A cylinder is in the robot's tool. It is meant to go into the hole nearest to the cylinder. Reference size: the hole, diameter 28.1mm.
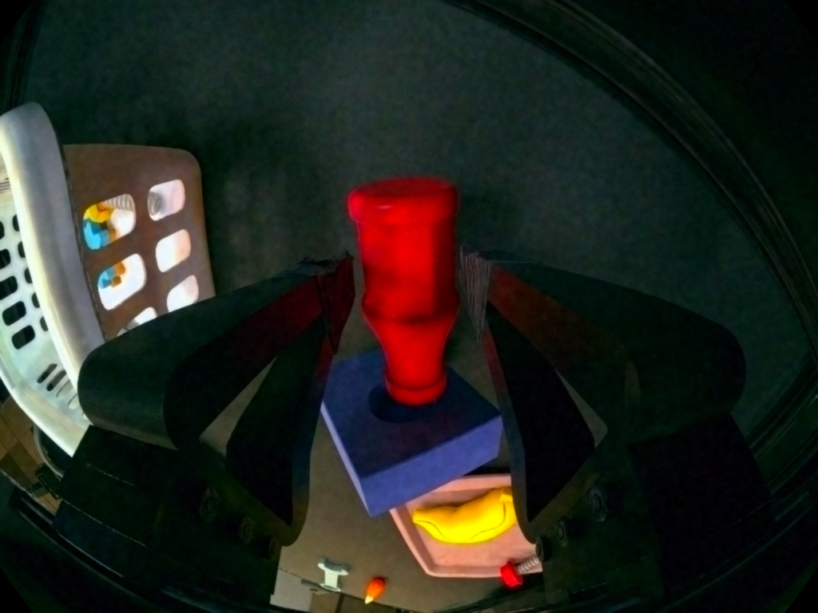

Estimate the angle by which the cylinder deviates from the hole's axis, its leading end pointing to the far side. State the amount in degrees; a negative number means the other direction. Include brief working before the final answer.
If it were straight, the cylinder would be seen about 51° from end-on
It's seen about 46° from end-on
Its tail end leans 51 - 46 = 5° to the near side, so its leading end points to the far side
Final answer: 5
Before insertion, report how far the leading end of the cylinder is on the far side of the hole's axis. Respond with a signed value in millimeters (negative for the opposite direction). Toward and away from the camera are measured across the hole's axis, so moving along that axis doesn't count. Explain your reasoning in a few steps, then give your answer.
Leading end at (416, 384), hole at (401, 398)
Gap along the axis ≈ 6.9 mm
Pushed straight in, it lands at (417, 397)
Its miss has a component of 0.7 px to the near side
Scale that way ≈ 1.62 px/mm
Offset = 0.7 / 1.62 = 0.4 mm
Final answer: -0.4
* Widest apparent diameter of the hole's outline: 69 px
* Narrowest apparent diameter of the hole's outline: 45 px
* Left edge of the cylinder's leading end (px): (386, 387)
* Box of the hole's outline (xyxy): [367, 377, 436, 423]
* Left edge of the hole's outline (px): (366, 401)
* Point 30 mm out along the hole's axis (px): (394, 335)
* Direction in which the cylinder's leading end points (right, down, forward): [0.06, 0.86, 0.51]
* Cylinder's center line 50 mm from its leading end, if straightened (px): (407, 261)
